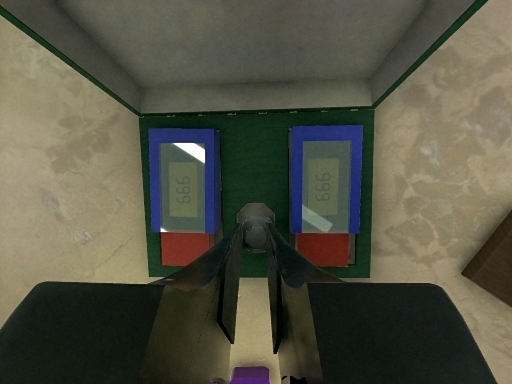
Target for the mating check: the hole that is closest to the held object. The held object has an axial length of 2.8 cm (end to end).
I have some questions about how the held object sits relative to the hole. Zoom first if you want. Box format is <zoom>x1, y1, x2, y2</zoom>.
<zoom>190, 150, 310, 270</zoom>
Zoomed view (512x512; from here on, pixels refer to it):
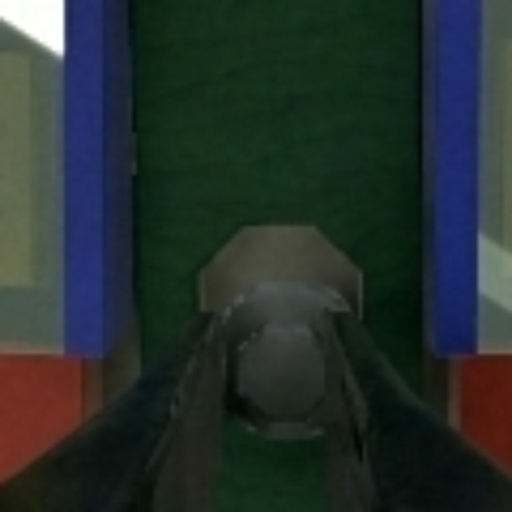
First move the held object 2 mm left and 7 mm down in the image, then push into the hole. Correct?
Not yet. That move goes the wrong way. Swing the held object's back end 9° down in the image, pivoting on its leading end. Shift the held object 2 mm left and 7 mm up in the image. Then push it straight in.
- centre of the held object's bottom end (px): (289, 351)
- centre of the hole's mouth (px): (279, 307)
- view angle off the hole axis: 13°
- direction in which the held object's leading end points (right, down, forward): [0.03, 0.07, 1.00]
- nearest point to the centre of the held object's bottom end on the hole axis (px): (278, 311)
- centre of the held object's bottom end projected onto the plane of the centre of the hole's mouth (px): (290, 346)
